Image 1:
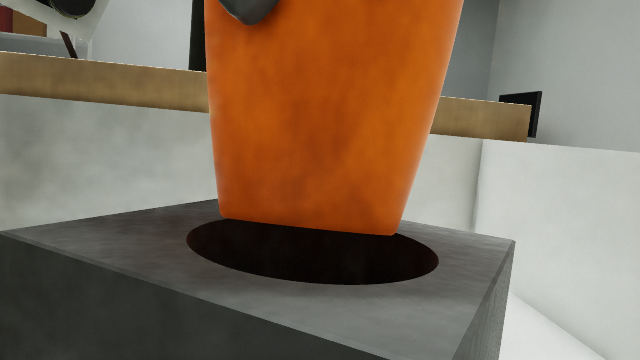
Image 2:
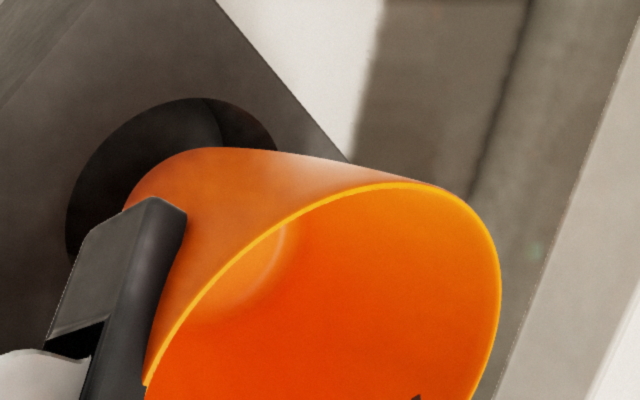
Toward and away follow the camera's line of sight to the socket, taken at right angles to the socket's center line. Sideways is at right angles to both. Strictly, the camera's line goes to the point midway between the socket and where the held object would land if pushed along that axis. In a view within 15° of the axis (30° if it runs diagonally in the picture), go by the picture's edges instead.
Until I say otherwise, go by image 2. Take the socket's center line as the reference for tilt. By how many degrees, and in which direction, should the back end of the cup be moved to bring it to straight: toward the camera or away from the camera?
10.2°, away from the camera

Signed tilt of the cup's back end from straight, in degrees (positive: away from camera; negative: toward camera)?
-10.2°

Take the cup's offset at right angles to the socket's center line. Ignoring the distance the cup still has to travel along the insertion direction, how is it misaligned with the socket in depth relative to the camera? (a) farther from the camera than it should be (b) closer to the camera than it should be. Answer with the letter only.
a
